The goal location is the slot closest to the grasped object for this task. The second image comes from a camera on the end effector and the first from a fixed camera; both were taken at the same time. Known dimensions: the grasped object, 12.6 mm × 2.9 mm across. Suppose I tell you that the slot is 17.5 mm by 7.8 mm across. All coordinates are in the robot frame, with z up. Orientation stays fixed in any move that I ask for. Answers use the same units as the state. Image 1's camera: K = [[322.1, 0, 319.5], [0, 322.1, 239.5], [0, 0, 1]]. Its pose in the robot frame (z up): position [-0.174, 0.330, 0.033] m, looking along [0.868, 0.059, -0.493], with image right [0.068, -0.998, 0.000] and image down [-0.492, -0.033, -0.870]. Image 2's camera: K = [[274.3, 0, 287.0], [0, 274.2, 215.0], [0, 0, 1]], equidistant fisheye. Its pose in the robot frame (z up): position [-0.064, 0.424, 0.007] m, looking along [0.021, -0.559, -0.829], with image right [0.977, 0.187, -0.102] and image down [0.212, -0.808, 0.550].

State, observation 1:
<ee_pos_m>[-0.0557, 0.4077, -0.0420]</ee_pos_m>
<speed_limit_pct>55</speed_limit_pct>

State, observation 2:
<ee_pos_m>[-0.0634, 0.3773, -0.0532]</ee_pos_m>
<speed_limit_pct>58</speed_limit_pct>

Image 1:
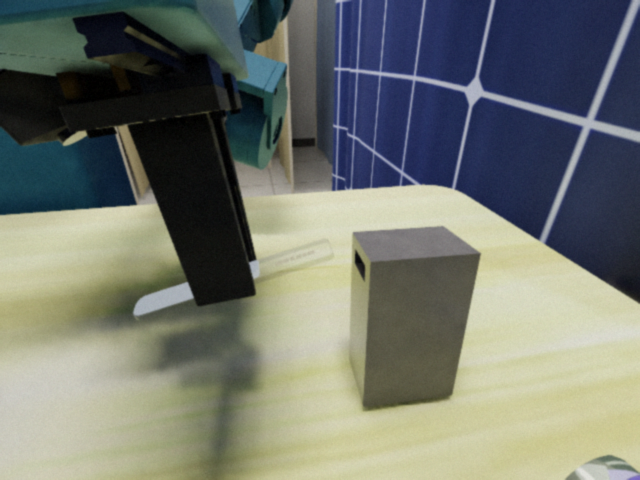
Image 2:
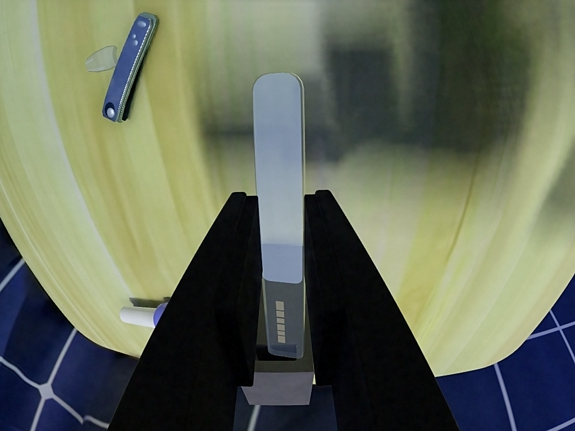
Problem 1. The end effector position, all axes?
[-0.0634, 0.3773, -0.0532]
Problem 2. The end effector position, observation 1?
[-0.0557, 0.4077, -0.0420]
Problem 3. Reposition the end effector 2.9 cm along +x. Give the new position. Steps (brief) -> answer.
Now at [-0.0634, 0.3773, -0.0532]
Move by [0.0290, 0.0000, 0.0000]
x: -0.0634 + 0.0290 = -0.0344
y: 0.3773 + 0.0000 = 0.3773
z: -0.0532 + 0.0000 = -0.0532
=> [-0.0344, 0.3773, -0.0532]
